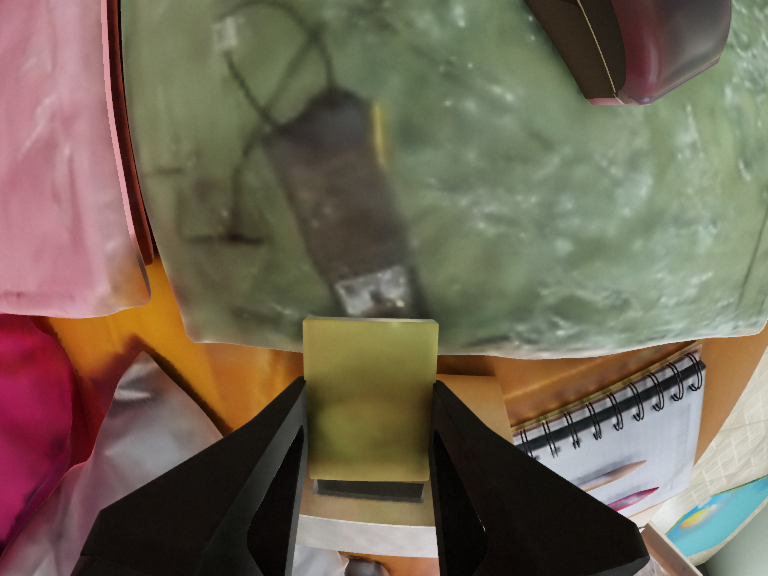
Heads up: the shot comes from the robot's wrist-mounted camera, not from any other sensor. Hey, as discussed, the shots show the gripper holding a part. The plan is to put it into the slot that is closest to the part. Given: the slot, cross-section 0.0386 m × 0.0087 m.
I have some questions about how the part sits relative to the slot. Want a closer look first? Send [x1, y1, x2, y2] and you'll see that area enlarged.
[200, 250, 490, 540]
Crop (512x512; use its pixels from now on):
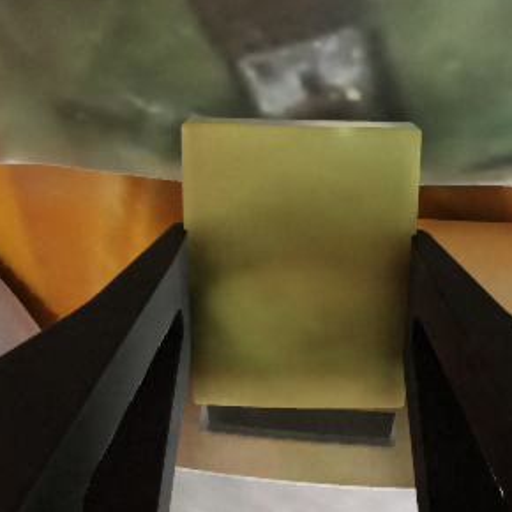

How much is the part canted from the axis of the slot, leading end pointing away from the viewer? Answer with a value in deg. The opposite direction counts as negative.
-23

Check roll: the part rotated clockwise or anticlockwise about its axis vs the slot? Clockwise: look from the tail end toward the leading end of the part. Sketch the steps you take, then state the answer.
Across its leading end, its midline runs from (195, 395) to (401, 398)
Matched to the slot, that would run from (197, 391) to (402, 403)
So it's rolled about 5° anticlockwise
So: anticlockwise

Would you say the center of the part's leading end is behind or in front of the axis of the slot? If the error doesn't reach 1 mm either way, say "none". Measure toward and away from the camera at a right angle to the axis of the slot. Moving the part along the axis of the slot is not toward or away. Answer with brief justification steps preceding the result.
Leading end at (298, 399), slot at (297, 423)
Gap along the axis ≈ 12.6 mm
Pushed straight in, it lands at (297, 435)
Its miss has a component of 11.7 px toward the viewer
Scale that way ≈ 4.15 px/mm
Offset = 11.7 / 4.15 = 2.8 mm
So: in front

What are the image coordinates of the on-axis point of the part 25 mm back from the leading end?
(300, 273)

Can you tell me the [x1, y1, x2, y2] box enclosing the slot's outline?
[196, 395, 395, 448]

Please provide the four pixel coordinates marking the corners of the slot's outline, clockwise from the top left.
(204, 395), (395, 412), (395, 448), (196, 429)

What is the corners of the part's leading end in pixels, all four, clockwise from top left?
(198, 385), (399, 388), (404, 409), (192, 406)

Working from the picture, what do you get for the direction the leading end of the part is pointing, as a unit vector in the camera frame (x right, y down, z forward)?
[-0.02, 1.00, 0.06]

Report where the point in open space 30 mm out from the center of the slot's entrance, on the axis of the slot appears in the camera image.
(299, 326)
